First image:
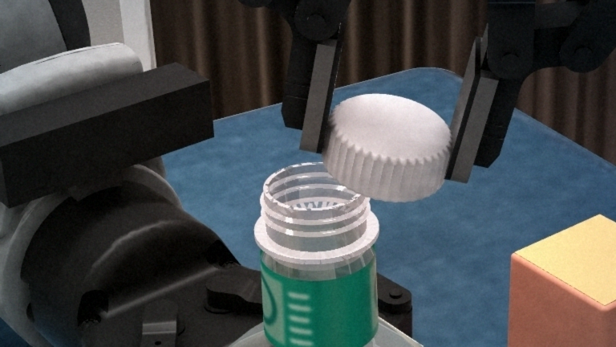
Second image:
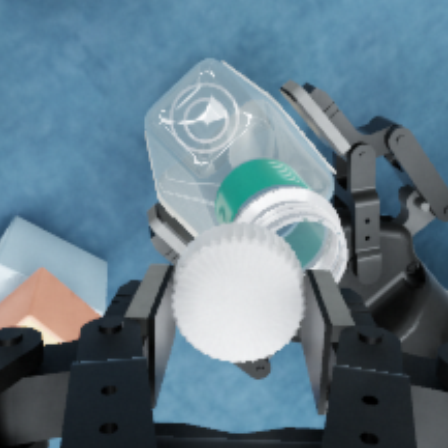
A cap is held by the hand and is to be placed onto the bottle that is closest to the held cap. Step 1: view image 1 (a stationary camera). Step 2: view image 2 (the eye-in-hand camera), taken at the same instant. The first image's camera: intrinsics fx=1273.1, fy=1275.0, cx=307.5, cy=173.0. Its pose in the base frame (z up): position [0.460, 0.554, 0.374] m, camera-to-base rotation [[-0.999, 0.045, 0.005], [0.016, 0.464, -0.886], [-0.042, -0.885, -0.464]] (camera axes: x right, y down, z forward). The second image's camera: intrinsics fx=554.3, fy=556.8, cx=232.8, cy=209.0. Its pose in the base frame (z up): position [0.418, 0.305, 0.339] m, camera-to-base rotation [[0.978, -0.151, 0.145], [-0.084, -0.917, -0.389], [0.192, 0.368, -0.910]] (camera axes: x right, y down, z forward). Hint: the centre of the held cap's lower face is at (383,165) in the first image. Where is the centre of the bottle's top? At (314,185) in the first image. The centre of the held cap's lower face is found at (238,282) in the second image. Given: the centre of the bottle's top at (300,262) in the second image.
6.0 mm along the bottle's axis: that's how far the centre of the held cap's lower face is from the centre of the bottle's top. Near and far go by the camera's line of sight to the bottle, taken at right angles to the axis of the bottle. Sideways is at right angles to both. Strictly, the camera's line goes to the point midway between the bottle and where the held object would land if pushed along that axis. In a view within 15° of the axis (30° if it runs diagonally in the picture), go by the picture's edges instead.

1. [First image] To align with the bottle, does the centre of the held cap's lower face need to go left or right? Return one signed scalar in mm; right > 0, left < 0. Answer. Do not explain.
-20.2

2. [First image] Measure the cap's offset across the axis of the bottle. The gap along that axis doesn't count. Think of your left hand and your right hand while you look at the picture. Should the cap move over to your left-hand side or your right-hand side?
It should move over to the left-hand side.

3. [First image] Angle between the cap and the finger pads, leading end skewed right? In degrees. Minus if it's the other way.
0

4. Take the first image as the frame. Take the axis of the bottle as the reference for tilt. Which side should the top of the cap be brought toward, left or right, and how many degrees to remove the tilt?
Left, 12°

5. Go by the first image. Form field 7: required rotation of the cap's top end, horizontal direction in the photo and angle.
Left, 12°

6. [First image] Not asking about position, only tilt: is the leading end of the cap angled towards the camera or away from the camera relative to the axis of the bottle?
away

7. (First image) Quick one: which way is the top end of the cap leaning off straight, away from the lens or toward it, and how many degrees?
Toward the lens, 7°

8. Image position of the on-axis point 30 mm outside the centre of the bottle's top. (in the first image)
(310,92)

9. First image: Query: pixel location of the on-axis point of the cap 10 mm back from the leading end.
(389,136)

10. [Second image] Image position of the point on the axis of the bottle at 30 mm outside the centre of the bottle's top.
(336,316)

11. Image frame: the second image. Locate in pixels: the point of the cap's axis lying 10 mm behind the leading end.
(238,297)

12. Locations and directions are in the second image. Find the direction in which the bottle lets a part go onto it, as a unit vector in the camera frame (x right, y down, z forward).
[-0.19, -0.37, 0.91]

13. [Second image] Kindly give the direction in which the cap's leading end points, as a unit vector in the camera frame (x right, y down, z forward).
[0.02, -0.27, 0.96]

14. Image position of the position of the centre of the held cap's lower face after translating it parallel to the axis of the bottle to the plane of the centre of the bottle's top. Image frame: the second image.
(234,272)

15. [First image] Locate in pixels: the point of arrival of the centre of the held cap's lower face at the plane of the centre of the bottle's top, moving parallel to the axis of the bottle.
(383,183)

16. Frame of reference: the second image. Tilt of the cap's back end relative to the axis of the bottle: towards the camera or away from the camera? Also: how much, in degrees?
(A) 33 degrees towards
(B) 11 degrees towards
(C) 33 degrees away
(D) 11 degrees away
B

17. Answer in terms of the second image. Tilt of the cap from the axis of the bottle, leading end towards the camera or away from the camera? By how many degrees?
11 degrees away
